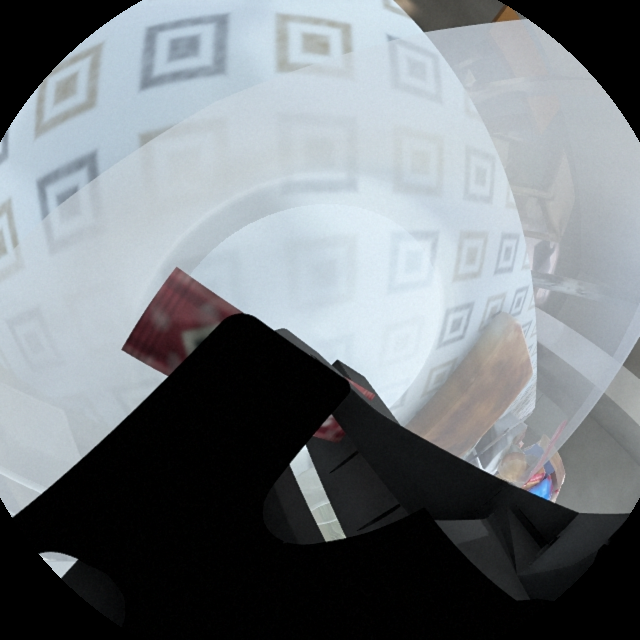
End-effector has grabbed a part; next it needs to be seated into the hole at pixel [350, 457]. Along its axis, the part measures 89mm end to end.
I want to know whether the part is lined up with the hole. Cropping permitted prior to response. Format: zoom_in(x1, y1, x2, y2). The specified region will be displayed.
zoom_in(130, 190, 510, 570)
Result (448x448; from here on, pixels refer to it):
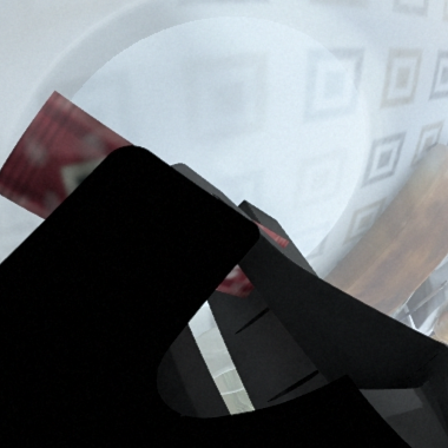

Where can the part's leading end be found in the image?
[267, 271]

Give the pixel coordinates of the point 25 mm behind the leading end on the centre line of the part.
[220, 251]

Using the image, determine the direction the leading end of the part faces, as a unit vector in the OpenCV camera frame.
[0.66, 0.51, 0.55]

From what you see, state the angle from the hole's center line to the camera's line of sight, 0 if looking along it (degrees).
35

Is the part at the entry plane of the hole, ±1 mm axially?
No

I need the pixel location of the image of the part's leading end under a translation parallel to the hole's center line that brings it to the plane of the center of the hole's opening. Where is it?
[274, 273]

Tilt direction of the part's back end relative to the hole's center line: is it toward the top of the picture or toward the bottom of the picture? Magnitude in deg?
1 degree up

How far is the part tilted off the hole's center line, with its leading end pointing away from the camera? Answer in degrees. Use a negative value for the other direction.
-1
